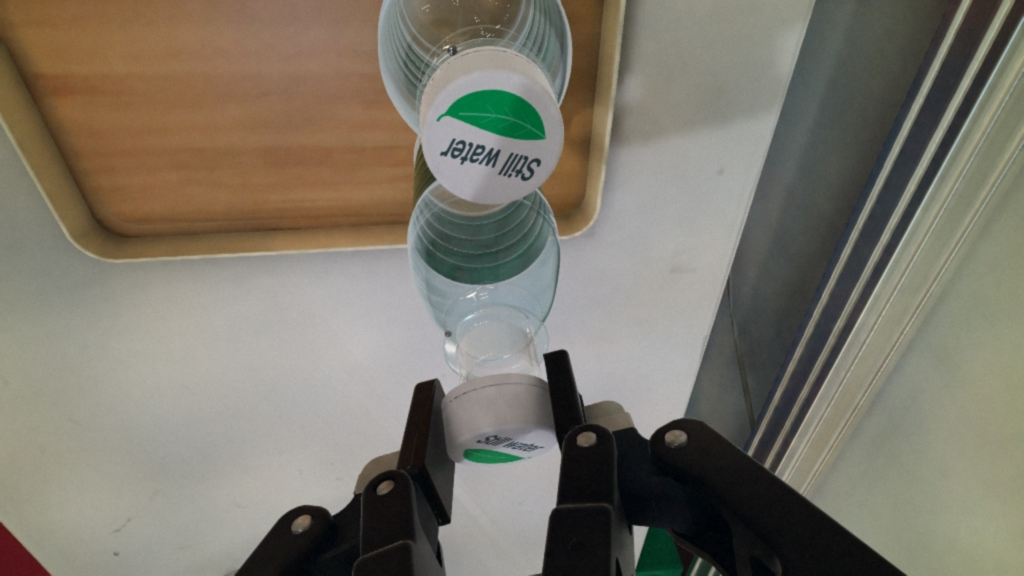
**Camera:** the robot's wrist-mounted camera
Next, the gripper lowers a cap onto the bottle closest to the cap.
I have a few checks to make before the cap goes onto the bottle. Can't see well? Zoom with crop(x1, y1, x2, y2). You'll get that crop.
crop(420, 310, 590, 480)
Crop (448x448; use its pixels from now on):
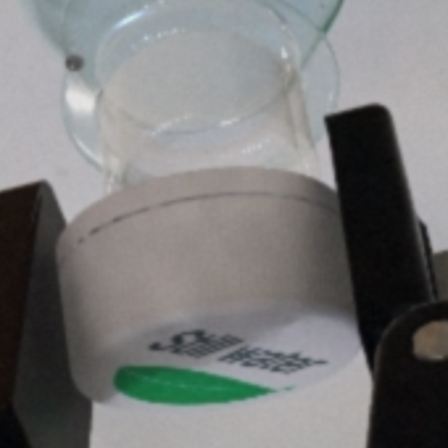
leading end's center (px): [202, 233]
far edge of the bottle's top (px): [221, 264]
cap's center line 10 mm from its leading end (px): [214, 318]
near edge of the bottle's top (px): [204, 112]
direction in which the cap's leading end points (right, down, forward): [-0.15, -0.81, 0.56]
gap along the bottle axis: 6.5 mm
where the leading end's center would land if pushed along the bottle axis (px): [197, 190]
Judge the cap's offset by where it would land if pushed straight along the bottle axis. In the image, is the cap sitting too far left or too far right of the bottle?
Left
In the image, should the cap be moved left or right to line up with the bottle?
Right
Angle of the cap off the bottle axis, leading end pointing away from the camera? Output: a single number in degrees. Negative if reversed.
-18
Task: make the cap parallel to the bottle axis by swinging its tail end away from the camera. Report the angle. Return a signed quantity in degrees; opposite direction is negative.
-18
